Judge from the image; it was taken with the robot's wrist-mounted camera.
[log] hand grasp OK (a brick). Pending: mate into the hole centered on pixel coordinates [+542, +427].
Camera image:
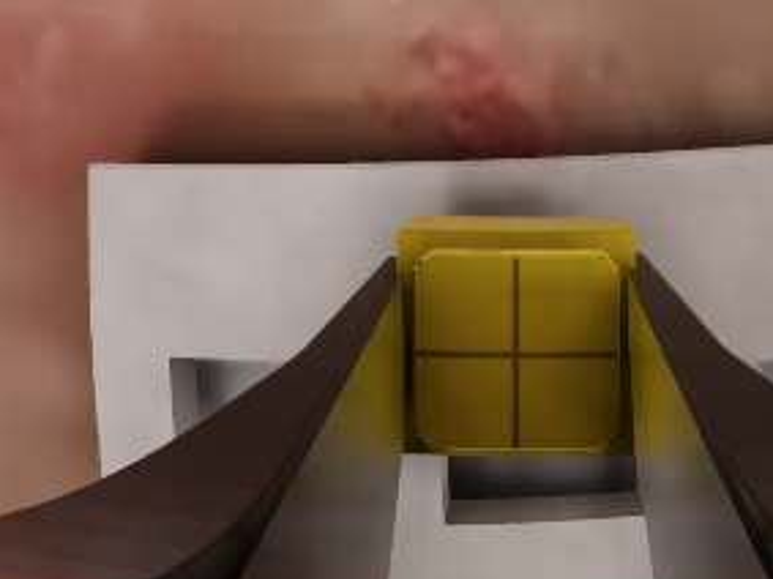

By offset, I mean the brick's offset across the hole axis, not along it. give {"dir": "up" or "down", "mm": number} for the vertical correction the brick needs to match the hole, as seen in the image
{"dir": "down", "mm": 19.2}

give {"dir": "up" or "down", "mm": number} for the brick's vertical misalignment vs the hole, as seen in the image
{"dir": "up", "mm": 19.2}

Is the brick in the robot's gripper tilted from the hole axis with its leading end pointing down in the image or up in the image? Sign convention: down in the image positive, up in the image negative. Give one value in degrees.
-4
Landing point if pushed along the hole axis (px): [517, 312]
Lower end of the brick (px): [517, 319]
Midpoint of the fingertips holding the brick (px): [508, 273]
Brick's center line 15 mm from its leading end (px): [516, 340]

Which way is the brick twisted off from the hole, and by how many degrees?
Clockwise, 3°

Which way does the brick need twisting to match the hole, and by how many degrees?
Counterclockwise, 3°

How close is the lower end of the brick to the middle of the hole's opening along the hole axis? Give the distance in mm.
Can't tell exactly when looking along the axis: roughly 0 to 18 mm. A side view would settle it.
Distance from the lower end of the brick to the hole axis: 19.7 mm
